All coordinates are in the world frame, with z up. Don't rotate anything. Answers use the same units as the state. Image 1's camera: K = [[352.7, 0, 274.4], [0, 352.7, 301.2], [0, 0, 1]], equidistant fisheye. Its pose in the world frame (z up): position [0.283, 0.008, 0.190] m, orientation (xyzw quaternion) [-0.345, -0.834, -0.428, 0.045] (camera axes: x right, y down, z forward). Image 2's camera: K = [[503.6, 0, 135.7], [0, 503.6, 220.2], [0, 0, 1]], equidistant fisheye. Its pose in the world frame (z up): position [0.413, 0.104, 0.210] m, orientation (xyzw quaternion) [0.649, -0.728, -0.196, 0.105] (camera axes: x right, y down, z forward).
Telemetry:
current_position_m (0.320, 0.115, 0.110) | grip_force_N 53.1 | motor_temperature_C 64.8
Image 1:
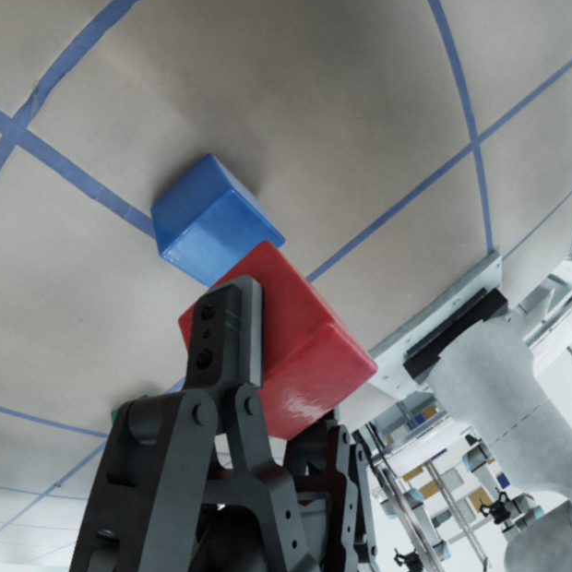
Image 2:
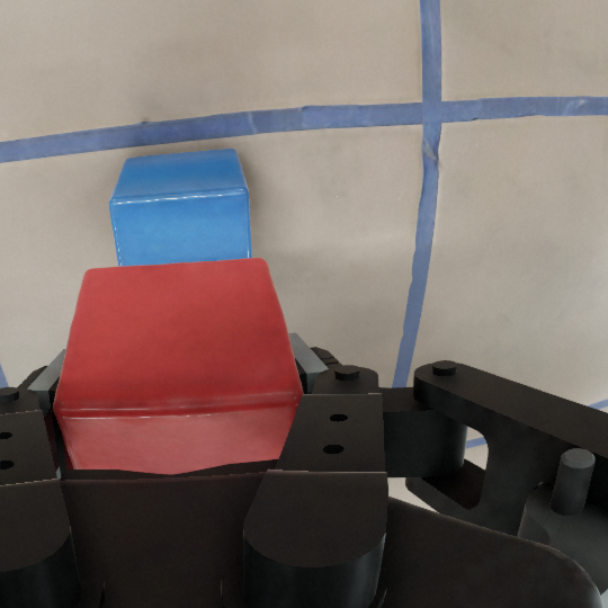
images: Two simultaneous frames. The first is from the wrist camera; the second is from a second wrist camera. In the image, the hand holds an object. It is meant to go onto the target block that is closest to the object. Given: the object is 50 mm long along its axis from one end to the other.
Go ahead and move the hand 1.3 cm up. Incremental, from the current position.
(0.000, 0.000, 0.013)
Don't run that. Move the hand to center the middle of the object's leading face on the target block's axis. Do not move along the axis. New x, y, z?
(0.320, 0.115, 0.110)
